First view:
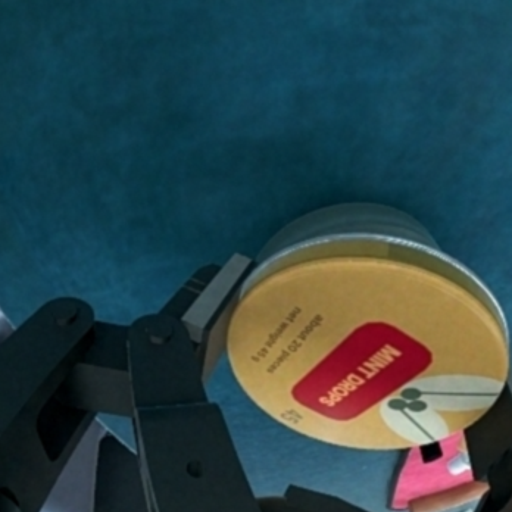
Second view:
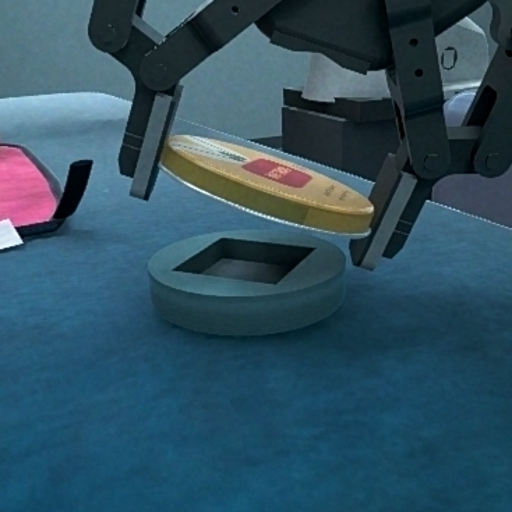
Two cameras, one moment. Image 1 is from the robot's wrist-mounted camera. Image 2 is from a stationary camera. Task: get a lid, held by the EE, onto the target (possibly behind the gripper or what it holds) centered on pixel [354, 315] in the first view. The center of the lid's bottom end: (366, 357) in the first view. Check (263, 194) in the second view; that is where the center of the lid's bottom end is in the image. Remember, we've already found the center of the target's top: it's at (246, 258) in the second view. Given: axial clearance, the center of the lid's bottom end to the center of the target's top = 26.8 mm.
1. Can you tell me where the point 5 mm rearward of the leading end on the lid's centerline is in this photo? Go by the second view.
(268, 181)
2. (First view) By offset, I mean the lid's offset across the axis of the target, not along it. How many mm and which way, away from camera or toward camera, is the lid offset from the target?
12 mm toward the camera.
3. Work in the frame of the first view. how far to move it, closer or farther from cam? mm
farther, 12 mm
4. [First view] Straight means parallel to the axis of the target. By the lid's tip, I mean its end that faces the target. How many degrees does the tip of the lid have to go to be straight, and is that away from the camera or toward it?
10°, toward the camera
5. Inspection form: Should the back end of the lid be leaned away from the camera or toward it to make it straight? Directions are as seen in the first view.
The back end should be leaned 10° away from the camera.
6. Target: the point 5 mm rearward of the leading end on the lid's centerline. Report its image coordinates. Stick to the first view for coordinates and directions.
(365, 371)
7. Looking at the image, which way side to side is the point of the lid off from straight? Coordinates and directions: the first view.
Right
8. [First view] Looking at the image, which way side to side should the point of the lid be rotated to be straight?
Left
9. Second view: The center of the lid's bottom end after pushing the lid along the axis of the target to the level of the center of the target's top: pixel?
(265, 266)
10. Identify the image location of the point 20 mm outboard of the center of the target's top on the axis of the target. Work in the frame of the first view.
(369, 360)
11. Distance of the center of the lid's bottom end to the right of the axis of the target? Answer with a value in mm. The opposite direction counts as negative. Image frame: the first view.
0
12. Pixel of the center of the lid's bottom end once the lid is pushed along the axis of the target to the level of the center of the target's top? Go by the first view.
(346, 292)
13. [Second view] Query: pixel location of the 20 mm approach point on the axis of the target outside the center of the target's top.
(244, 207)
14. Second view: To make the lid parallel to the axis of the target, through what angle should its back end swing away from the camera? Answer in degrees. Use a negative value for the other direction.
-3
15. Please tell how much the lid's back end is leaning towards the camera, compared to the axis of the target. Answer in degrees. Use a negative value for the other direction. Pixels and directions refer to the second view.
-3
